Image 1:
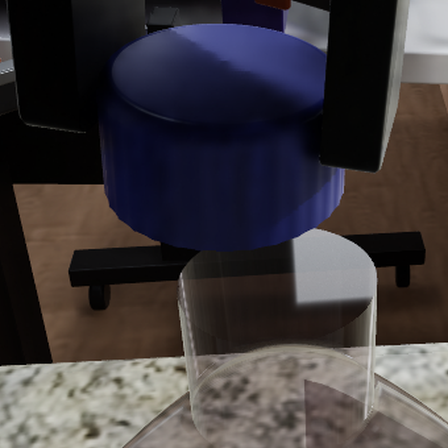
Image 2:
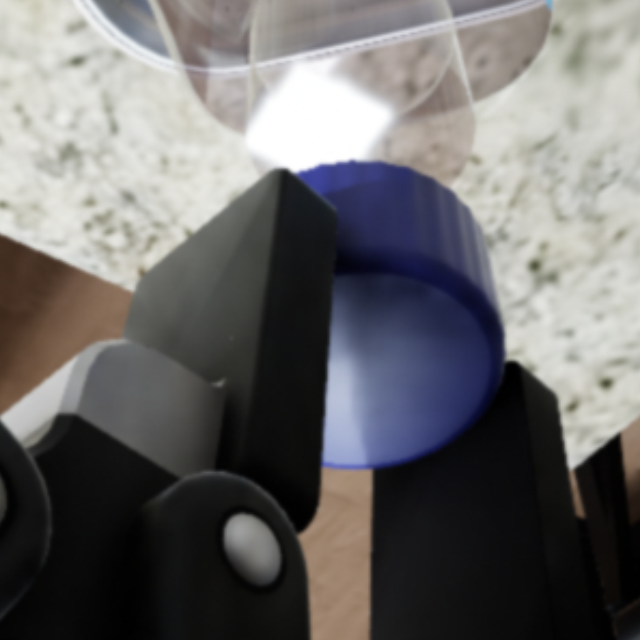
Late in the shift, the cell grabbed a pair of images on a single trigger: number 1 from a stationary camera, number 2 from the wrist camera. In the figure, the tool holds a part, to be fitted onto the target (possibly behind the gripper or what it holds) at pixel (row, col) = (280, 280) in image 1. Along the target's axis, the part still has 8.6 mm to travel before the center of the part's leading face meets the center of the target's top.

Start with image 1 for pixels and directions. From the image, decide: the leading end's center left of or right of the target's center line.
Left
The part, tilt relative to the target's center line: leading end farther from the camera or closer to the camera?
Farther
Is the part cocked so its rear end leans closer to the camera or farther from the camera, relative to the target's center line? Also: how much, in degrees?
Closer, 4°
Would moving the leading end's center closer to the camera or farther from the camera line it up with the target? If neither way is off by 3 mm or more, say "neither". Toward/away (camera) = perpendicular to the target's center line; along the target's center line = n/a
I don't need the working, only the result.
Closer
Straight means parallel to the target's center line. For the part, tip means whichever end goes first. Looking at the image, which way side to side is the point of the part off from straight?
Left
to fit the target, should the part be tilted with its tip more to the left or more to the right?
right
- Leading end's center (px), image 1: (229, 180)
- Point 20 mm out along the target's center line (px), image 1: (274, 147)
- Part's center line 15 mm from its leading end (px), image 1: (226, 82)
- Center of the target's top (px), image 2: (362, 136)
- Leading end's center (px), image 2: (355, 277)
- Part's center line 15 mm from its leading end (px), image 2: (362, 364)
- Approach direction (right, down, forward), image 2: [-0.08, -0.67, 0.74]
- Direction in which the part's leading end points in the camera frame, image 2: [-0.08, -0.61, 0.79]
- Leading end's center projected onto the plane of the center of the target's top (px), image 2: (351, 229)
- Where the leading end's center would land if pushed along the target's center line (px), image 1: (233, 232)
